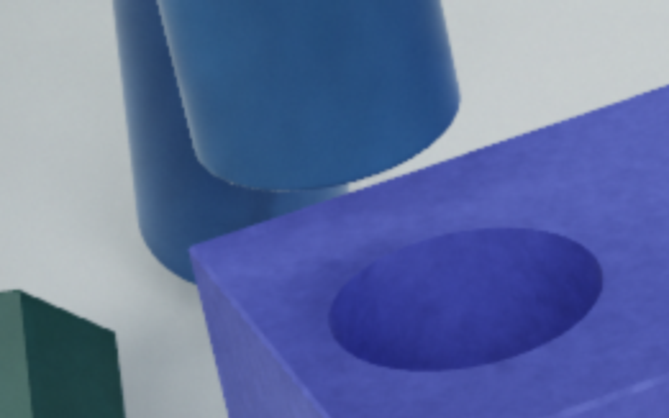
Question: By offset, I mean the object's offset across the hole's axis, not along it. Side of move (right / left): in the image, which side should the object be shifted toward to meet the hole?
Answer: Right

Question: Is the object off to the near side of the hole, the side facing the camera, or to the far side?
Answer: far
